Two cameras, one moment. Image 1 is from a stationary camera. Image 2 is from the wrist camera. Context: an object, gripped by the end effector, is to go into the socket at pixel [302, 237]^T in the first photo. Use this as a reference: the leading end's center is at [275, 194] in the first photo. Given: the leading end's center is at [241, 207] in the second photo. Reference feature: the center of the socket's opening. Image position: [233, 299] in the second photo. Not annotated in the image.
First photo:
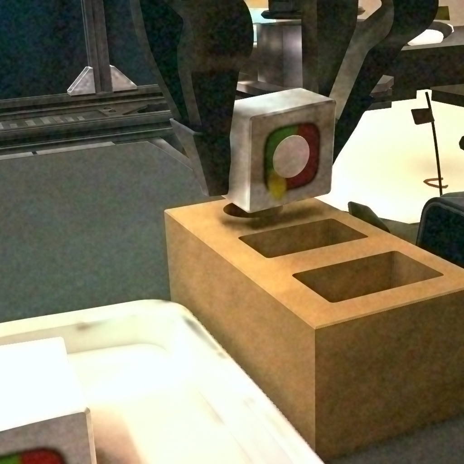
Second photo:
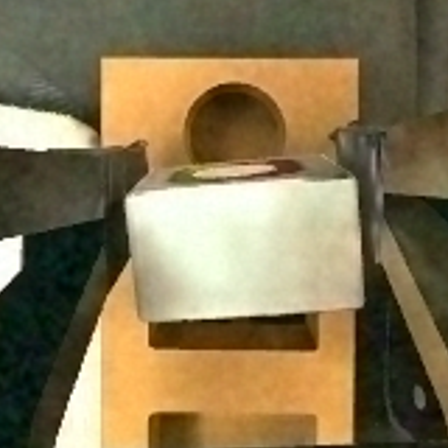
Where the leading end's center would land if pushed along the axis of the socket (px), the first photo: [275, 218]
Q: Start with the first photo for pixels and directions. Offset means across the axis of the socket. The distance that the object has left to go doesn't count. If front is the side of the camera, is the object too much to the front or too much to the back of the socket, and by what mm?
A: Too much to the back, 20.6 mm.
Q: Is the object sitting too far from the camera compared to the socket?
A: Yes
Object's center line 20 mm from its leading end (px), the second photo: [241, 228]
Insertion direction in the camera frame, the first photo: [0.04, 0.94, 0.34]
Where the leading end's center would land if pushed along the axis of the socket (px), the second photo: [240, 204]
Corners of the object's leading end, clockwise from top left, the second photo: [151, 167], [323, 152], [330, 247], [161, 261]
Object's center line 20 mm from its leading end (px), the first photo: [275, 144]
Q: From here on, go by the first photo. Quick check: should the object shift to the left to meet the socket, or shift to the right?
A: It should shift to the right.
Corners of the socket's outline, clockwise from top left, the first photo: [236, 237], [332, 218], [369, 236], [267, 258]
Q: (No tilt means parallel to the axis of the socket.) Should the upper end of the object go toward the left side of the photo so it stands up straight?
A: Yes
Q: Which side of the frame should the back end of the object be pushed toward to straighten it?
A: Left
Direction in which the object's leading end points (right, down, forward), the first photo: [0.01, 0.91, 0.42]
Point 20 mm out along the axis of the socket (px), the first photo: [301, 182]
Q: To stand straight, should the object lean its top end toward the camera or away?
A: away
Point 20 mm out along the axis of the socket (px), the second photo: [233, 324]
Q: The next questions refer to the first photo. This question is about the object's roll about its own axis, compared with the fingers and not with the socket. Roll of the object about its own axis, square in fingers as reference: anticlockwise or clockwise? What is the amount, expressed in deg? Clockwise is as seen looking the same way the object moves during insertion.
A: 2.0 deg anticlockwise
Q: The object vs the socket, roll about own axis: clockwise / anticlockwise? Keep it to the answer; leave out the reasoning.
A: Anticlockwise
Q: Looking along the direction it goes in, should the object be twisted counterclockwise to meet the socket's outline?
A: No.
